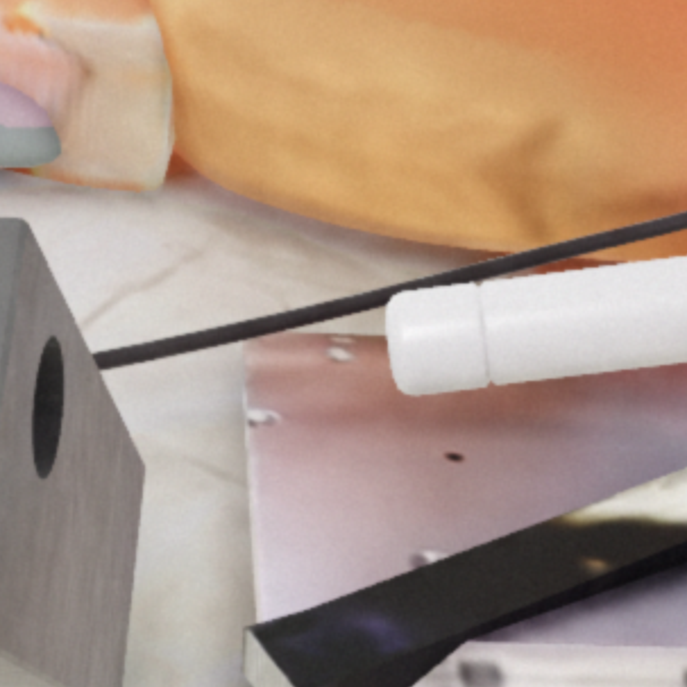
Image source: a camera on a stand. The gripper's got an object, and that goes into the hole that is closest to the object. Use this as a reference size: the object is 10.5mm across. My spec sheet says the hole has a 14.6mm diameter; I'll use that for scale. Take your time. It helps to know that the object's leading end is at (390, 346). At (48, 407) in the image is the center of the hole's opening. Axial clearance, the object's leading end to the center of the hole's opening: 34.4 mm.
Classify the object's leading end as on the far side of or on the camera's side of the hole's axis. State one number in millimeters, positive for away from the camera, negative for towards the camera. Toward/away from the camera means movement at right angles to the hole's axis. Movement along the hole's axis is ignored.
-1
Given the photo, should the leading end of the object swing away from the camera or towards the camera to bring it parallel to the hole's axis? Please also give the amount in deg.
towards, 6°
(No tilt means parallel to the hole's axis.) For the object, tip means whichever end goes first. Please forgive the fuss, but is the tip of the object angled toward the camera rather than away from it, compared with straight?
No
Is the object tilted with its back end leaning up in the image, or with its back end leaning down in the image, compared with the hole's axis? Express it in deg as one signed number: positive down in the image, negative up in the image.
-10
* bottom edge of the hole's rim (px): (44, 480)
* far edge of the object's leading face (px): (394, 346)
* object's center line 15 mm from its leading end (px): (540, 327)
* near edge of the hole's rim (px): (32, 408)
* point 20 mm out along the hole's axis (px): (243, 419)
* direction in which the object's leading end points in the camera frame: [-0.98, 0.12, 0.13]
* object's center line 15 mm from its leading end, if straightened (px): (539, 355)
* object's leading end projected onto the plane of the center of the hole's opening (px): (51, 325)
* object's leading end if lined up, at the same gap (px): (385, 428)
